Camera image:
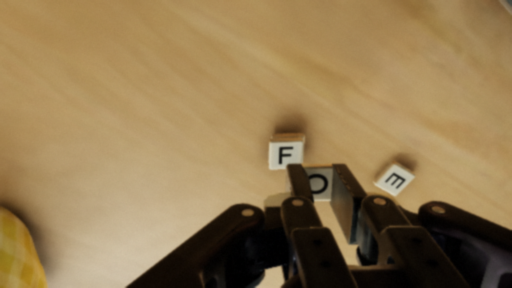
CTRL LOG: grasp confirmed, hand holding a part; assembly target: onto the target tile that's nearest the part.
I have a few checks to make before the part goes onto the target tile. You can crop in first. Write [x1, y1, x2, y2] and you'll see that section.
[260, 120, 370, 230]
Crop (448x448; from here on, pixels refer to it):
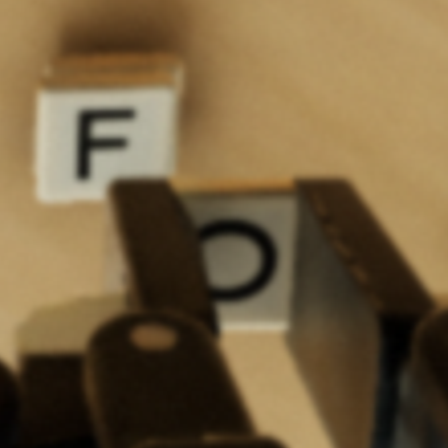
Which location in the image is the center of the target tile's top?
(106, 144)
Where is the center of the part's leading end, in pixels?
(221, 246)
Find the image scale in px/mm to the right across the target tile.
7.4
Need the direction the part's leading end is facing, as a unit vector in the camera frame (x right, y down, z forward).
[-0.02, -0.33, 0.94]
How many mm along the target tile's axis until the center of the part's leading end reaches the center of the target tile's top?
25.1 mm
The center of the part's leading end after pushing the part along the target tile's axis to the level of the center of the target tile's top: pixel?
(180, 139)
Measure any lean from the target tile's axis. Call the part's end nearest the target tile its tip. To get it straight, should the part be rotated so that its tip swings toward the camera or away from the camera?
Toward the camera
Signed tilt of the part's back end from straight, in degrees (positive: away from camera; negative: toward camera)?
-11°
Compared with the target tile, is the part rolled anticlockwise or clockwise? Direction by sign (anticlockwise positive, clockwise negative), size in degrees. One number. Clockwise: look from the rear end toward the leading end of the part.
0
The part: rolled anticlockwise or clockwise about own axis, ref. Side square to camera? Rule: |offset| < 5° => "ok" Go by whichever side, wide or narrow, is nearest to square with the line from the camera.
Clockwise
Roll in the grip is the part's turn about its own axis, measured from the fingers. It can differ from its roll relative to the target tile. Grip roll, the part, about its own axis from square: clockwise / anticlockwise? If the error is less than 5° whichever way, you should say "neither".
neither
